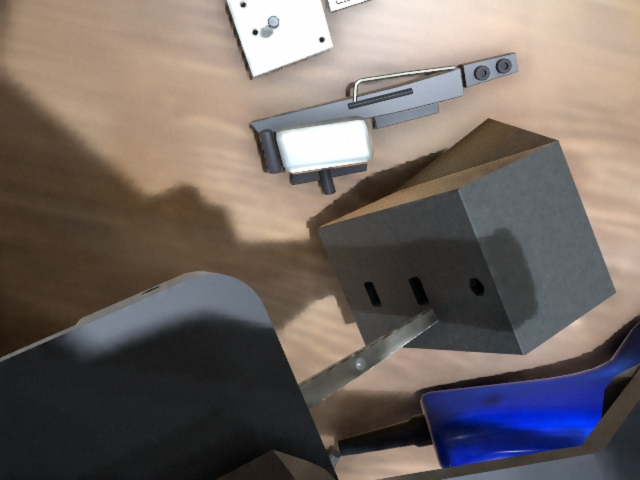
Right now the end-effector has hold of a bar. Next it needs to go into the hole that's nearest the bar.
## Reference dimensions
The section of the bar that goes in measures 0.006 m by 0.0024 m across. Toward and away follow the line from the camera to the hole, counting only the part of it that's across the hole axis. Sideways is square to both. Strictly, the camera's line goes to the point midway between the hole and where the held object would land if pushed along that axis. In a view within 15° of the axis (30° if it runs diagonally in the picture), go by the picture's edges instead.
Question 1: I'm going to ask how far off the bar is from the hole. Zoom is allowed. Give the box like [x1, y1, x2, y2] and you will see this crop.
[370, 240, 490, 360]
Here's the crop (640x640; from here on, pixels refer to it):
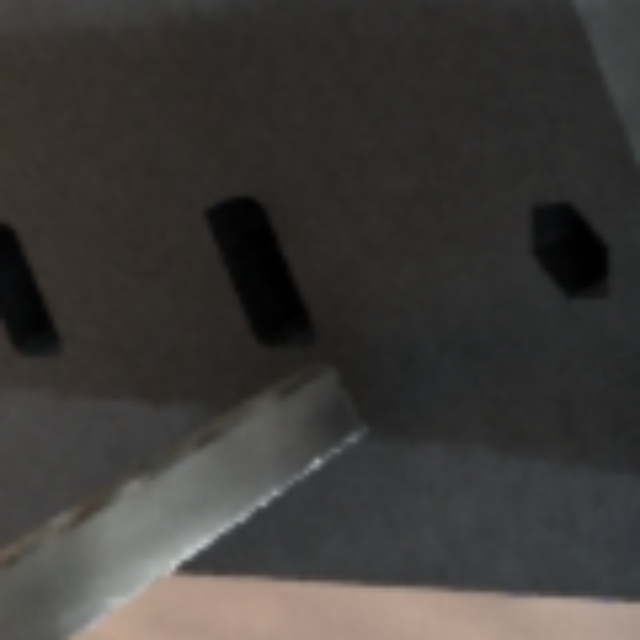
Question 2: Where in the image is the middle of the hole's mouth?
[259, 273]
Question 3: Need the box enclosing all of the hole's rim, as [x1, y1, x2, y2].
[199, 195, 321, 348]
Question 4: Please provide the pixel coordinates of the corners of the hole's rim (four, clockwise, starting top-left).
[199, 201], [259, 195], [321, 346], [259, 348]
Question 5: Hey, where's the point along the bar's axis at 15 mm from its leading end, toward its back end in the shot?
[161, 507]
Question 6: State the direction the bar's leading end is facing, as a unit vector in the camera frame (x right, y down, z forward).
[0.79, -0.39, 0.47]
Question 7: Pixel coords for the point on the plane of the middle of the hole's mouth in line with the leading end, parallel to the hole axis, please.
[356, 386]
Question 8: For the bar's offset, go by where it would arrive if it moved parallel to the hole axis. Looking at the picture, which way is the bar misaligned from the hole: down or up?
Down
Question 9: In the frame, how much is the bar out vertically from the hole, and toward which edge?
8.8 mm, toward the bottom edge
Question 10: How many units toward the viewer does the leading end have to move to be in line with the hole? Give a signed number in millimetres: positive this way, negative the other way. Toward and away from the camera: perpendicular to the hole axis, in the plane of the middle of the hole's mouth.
-2.9
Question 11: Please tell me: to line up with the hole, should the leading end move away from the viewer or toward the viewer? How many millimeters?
2.9 mm away
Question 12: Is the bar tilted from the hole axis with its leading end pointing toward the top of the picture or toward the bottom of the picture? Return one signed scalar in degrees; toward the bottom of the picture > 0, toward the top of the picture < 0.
-1
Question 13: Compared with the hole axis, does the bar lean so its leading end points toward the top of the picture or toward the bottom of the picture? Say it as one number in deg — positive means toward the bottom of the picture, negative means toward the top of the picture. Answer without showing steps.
-1
